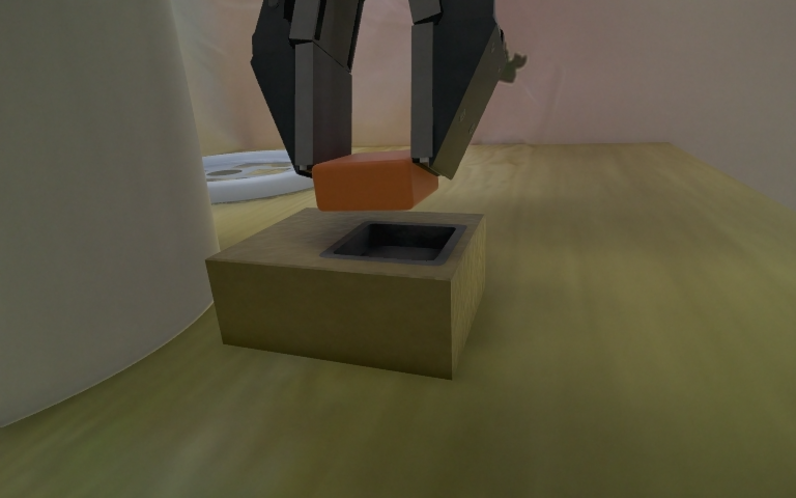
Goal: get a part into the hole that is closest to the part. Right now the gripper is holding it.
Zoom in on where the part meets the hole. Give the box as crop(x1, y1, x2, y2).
crop(230, 80, 540, 390)
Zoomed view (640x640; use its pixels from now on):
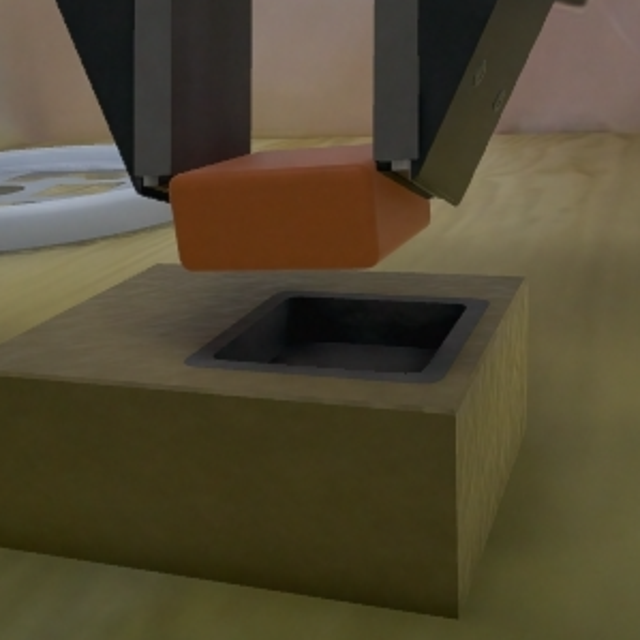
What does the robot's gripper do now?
Tilt the part's top 2° to the right and 3° nearer to the camera, pivoting on its bottom. Shift the part 4.6 mm to the right and 1.9 mm further from the camera. Then push it straight in.
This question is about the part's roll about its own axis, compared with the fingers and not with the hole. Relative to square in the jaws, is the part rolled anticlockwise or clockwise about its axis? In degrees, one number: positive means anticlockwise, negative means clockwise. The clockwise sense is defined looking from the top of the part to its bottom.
-1
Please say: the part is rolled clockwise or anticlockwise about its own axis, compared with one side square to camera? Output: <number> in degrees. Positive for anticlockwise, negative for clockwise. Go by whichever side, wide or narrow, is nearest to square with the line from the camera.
-23
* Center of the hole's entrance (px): [346, 329]
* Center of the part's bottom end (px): [313, 250]
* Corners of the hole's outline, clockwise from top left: [207, 359], [290, 295], [469, 304], [421, 374]
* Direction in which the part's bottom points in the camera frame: [0.10, 0.95, 0.30]
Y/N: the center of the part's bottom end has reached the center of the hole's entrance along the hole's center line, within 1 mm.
No
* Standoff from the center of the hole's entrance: 14.0 mm
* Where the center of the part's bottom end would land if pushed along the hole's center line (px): [318, 335]
